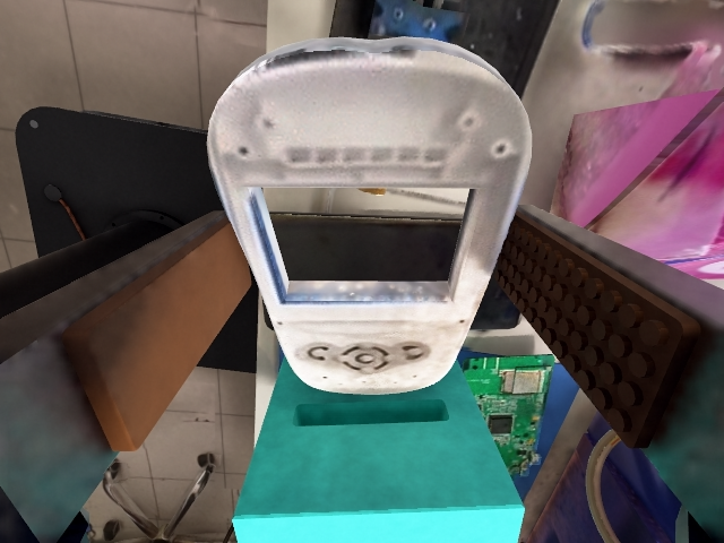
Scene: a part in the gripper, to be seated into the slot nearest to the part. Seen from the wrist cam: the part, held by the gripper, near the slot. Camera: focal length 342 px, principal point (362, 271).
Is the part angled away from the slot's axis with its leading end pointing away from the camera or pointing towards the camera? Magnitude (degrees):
away, 24°

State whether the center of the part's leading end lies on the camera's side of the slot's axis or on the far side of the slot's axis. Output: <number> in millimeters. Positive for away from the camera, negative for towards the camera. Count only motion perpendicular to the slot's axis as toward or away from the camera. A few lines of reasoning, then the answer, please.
Leading end at (372, 385), slot at (370, 412)
Gap along the axis ≈ 9.1 mm
Pushed straight in, it lands at (372, 401)
Its miss has a component of 11.1 px away from the camera
Scale that way ≈ 1.65 px/mm
Offset = 11.1 / 1.65 = 6.7 mm
Answer: 6.7

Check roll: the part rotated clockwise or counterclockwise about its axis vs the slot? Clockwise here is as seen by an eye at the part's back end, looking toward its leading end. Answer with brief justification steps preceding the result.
Across its leading end, its midline runs from (343, 385) to (400, 384)
Matched to the slot, that would run from (343, 386) to (400, 384)
So it's rolled about 2° clockwise
Answer: clockwise

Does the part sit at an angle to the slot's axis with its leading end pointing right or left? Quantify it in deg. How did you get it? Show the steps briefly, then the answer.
Leading end at (372, 385)
50 mm back along its center line: (372, 319)
If it were straight, that would be at (370, 283)
The difference has a component of 1.0 px right
At about 2.72 px/mm, that's 1.0 / 2.72 = 0.4 mm
Its back end leans asin(0.4 / 50) = 0° that way
Answer: 0°
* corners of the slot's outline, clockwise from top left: (296, 404), (443, 399), (450, 421), (291, 426)
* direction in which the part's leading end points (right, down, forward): [0.02, 0.69, 0.72]
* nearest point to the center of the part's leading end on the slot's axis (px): (370, 395)
